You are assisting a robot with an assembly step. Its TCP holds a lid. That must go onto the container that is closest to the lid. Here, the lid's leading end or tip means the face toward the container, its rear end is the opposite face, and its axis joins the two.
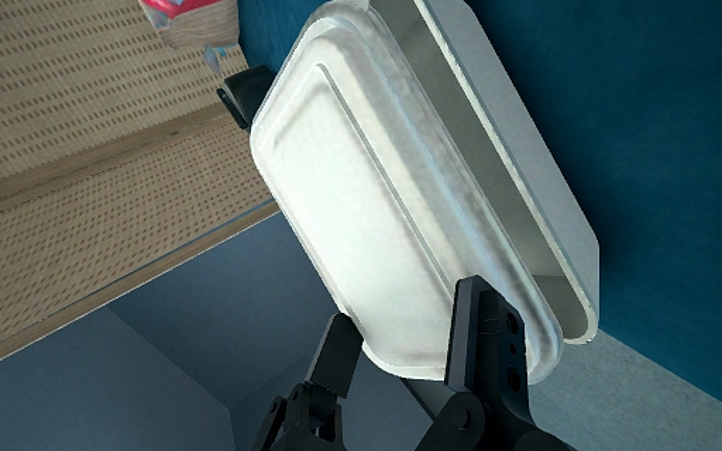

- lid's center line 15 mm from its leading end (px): (356, 234)
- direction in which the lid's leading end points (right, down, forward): [0.62, -0.36, 0.70]
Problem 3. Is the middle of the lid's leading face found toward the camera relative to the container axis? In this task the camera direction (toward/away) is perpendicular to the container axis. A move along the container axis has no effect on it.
no
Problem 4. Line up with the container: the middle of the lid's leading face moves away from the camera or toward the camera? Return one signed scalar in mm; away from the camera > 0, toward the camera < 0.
-12.2
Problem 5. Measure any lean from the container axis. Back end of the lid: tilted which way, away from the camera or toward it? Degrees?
Toward the camera, 26.8°
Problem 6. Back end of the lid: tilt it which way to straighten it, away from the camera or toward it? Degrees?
Away from the camera, 26.8°
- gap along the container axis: 33.2 mm
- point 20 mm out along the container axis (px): (397, 203)
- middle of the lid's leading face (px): (373, 224)
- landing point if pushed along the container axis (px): (418, 197)
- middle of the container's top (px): (425, 186)
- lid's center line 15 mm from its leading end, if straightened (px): (351, 237)
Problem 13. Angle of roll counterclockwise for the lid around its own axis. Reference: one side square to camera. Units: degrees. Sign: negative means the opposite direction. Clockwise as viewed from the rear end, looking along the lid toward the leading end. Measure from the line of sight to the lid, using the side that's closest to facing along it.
-2.9
